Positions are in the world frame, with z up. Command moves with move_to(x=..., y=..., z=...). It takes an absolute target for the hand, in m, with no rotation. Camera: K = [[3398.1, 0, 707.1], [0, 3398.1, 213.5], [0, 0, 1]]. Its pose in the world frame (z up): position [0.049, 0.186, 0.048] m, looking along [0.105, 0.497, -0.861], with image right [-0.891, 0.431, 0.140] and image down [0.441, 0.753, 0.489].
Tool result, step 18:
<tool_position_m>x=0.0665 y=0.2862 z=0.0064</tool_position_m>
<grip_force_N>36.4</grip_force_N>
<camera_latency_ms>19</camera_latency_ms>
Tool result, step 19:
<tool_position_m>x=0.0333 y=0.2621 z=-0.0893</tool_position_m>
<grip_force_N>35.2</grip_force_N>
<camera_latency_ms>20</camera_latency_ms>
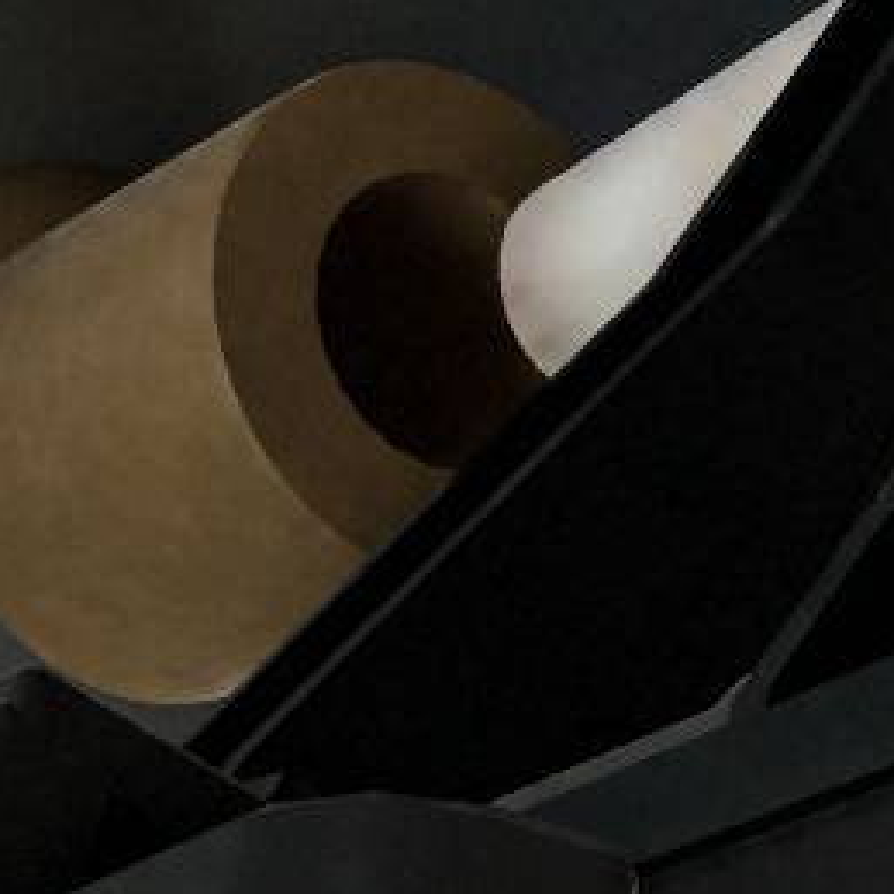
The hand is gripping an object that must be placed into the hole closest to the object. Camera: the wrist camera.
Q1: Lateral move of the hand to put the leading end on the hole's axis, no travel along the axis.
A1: move_to(x=0.0381, y=0.2573, z=-0.0855)
